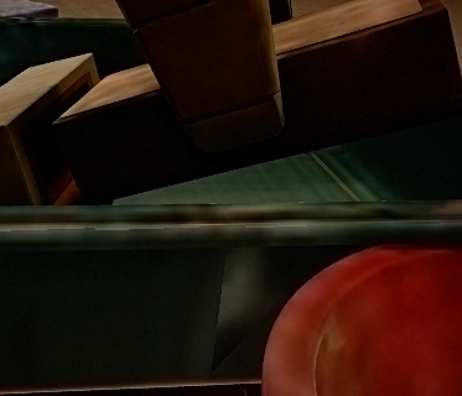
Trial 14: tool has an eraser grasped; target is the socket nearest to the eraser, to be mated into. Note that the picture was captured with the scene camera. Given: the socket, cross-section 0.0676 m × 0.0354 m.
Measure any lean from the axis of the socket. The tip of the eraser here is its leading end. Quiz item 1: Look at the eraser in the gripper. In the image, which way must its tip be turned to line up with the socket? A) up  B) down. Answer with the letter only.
A
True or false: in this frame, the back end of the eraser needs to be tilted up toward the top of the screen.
False
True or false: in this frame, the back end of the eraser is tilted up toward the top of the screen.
True
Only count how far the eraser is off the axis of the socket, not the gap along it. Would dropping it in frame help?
Yes
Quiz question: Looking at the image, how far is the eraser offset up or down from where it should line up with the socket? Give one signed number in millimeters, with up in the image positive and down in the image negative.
+3.5 mm
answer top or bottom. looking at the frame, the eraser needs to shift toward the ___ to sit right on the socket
bottom
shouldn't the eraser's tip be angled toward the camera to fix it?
yes
